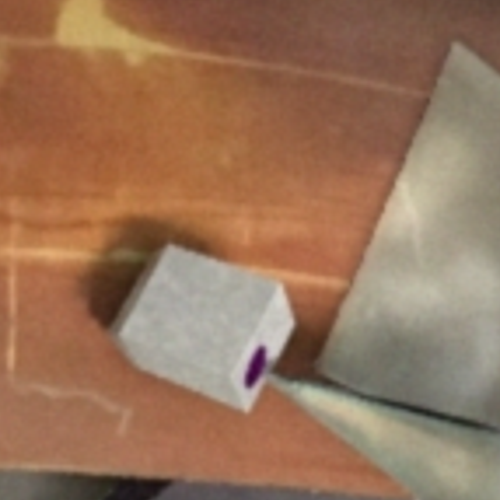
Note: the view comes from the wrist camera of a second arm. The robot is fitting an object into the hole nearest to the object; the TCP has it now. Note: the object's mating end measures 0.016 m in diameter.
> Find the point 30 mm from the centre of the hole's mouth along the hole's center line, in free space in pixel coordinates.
(323, 394)

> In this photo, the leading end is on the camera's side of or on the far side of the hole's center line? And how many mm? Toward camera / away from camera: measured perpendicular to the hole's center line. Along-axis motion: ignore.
Unclear from this view: probably between 5.0 mm to the camera's side and 13.0 mm to the far side. I'd look again from closer, or from another side.

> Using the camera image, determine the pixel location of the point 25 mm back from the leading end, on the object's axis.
(321, 400)

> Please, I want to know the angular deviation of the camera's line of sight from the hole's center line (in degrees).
70.8

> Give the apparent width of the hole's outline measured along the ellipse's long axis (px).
42

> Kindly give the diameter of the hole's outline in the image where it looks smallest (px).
14

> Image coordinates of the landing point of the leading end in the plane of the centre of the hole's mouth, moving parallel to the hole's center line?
(256, 371)

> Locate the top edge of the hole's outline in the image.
(263, 347)

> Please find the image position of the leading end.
(265, 374)

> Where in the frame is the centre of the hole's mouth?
(255, 367)

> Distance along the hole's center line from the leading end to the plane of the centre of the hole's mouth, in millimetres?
4.1 mm

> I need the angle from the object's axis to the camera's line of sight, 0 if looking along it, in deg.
76.3
